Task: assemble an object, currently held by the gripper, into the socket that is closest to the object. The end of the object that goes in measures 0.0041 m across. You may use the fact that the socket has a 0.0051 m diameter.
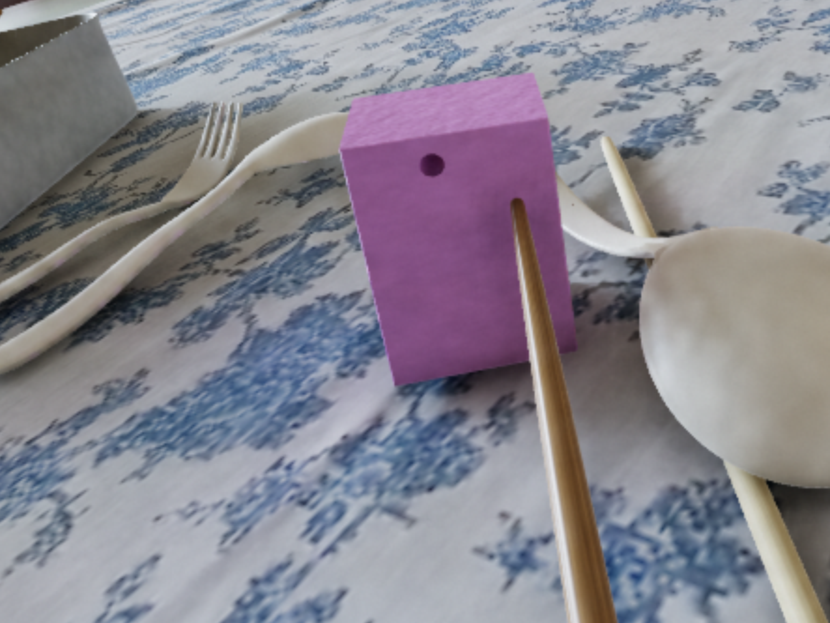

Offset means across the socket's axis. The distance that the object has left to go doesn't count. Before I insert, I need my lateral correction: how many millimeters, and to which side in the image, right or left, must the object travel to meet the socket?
17 mm, left
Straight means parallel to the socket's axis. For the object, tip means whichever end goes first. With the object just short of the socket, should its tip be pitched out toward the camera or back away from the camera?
Back away from the camera
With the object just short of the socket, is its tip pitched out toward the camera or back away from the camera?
Out toward the camera
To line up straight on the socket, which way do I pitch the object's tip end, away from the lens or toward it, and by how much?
Away from the lens, 9°
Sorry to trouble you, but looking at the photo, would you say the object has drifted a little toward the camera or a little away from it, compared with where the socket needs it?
away
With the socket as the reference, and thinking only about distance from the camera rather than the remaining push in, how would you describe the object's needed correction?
Closer to the camera
